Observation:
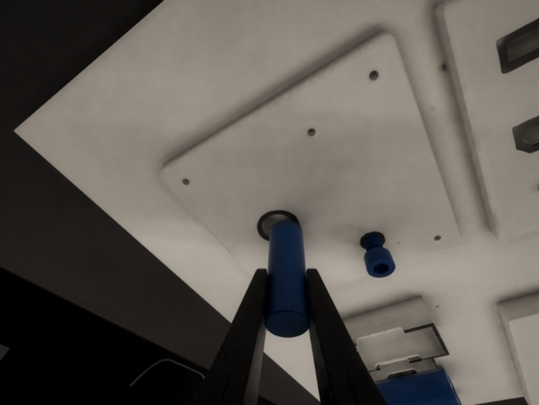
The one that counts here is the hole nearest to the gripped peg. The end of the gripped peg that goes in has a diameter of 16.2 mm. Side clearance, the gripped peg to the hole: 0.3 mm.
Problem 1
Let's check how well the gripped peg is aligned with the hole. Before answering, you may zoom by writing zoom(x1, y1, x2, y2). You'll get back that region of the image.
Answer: zoom(210, 180, 380, 350)
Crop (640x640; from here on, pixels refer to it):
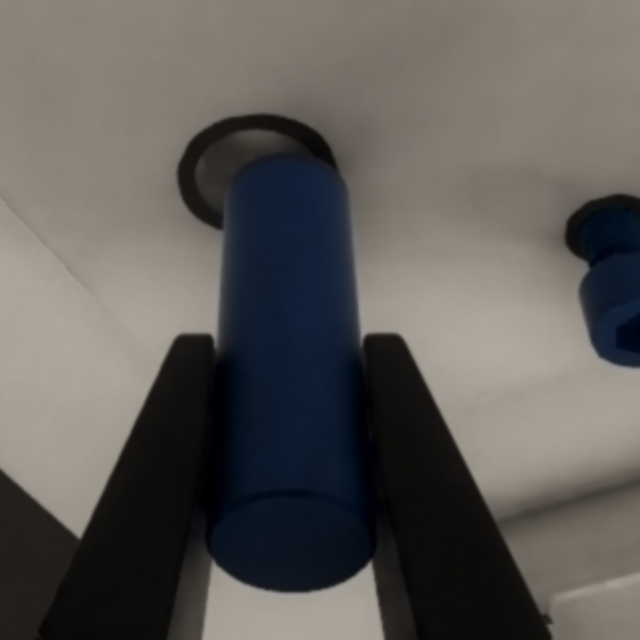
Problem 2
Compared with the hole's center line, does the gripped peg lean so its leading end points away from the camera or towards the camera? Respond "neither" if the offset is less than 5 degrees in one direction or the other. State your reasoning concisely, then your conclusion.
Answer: If it were straight, the gripped peg would be seen about 41° from end-on
It's seen about 40° from end-on
Its rear end leans 41 - 40 = 1° towards the camera, so its leading end points away from the camera
So: neither
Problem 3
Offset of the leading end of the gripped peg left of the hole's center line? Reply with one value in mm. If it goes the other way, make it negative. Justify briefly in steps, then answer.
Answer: Leading end at (287, 198), hole at (257, 179)
Gap along the axis ≈ 5.7 mm
Pushed straight in, it lands at (287, 170)
Its miss has a component of 29.3 px right
Scale that way ≈ 7.42 px/mm
Offset = 29.3 / 7.42 = 3.9 mm
So: -3.9
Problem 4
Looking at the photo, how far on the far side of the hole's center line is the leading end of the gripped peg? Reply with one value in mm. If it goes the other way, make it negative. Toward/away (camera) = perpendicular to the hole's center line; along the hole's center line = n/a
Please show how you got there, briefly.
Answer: Leading end at (287, 198), hole at (257, 179)
Gap along the axis ≈ 5.7 mm
Pushed straight in, it lands at (287, 170)
Its miss has a component of 9.7 px towards the camera
Scale that way ≈ 5.71 px/mm
Offset = 9.7 / 5.71 = 1.7 mm
So: -1.7
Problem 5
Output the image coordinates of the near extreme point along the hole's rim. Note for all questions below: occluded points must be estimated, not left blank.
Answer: (258, 129)
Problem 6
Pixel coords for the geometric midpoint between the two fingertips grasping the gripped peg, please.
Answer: (275, 355)
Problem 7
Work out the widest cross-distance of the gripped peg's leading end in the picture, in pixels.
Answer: 124
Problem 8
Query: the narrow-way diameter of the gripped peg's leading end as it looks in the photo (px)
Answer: 95
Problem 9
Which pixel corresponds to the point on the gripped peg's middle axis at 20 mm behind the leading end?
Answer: (288, 311)
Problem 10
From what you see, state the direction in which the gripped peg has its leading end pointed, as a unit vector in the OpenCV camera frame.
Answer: [0.04, -0.56, 0.82]
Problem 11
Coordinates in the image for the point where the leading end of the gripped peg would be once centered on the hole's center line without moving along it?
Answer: (256, 207)
